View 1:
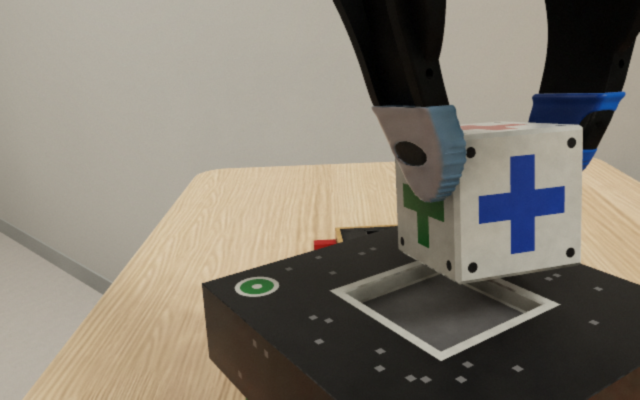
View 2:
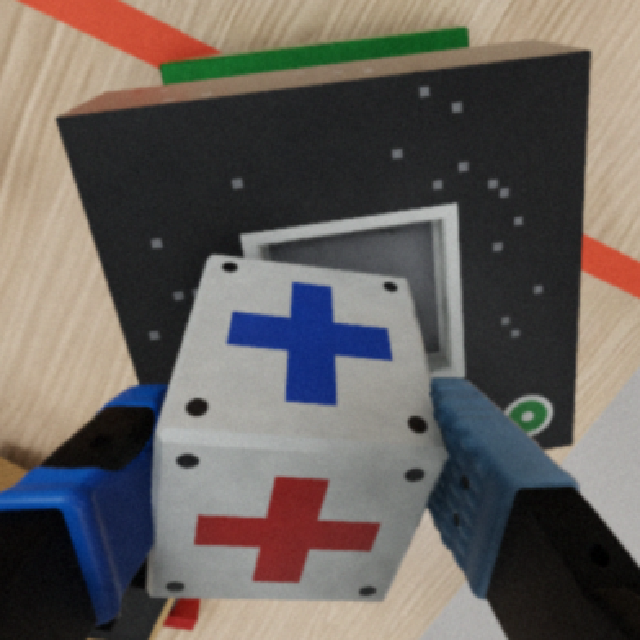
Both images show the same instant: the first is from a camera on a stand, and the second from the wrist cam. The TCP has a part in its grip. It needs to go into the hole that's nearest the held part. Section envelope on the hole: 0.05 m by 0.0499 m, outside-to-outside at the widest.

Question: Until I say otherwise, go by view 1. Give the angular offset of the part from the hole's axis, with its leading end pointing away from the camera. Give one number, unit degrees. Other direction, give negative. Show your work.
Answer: Leading end at [483, 258]
30 mm back along its center line: [482, 177]
If it were straight, that would be at [488, 180]
The difference has a component of 3.2 px away from the camera
At about 0.79 px/mm, that's 3.2 / 0.79 = 4.1 mm
Its back end leans asin(4.1 / 30) = 8° that way, so its leading end points towards the camera
So: -8

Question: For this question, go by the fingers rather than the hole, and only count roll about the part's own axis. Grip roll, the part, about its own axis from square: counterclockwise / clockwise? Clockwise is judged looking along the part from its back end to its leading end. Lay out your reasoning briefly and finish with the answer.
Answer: Across its leading end, its midline runs from [424, 267] to [539, 250]
Square in the fingers, that would run from [429, 269] to [533, 247]
So it's rolled about 9° clockwise
So: clockwise

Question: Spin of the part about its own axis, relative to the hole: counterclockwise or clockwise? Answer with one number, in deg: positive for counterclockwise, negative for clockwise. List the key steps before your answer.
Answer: Across its leading end, its midline runs from [424, 267] to [539, 250]
Matched to the hole, that would run from [436, 272] to [525, 246]
So it's rolled about 17° clockwise
So: -17

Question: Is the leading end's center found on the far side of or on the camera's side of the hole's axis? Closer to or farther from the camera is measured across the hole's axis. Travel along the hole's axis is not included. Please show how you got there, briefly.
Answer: View 1: leading end at [483, 258], hole at [441, 297]
View 2: leading end at [296, 337], hole at [361, 311]
Let g be the gap along the axis, d the offset away from view 1's camera, and s the offset to the right in view 1
s ≈ 14.5 mm
In view 1 it looks 15.2 mm out along the axis: 0.89 g + 0.46 d - 0.02 s = 15.2
In view 2 it looks -17.8 mm across the axis (right is positive): -0.79 d - 0.61 s = -17.8
Solving: g = 11.5 mm, d = 11.3 mm
So: far side

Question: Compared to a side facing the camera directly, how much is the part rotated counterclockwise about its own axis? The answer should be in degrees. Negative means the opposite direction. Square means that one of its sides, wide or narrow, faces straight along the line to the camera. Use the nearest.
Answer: 31

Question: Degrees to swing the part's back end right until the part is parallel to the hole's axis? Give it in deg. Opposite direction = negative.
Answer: 4

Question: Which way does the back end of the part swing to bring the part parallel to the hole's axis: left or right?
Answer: right
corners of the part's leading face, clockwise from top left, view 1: [397, 251], [503, 236], [583, 266], [457, 286]
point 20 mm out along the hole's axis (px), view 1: [442, 246]
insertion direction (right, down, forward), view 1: [0.03, 0.95, 0.31]
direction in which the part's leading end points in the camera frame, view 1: [0.06, 0.98, 0.17]
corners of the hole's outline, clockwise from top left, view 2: [257, 246], [443, 218], [451, 368], [287, 396]
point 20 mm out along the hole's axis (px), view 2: [371, 357]
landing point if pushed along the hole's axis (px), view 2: [296, 312]
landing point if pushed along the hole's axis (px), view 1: [481, 286]

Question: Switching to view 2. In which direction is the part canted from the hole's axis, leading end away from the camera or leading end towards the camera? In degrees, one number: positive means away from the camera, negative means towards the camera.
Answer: -8

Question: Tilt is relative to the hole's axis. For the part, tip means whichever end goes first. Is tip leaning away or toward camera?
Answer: toward

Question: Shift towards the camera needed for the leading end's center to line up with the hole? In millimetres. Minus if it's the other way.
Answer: -2.6
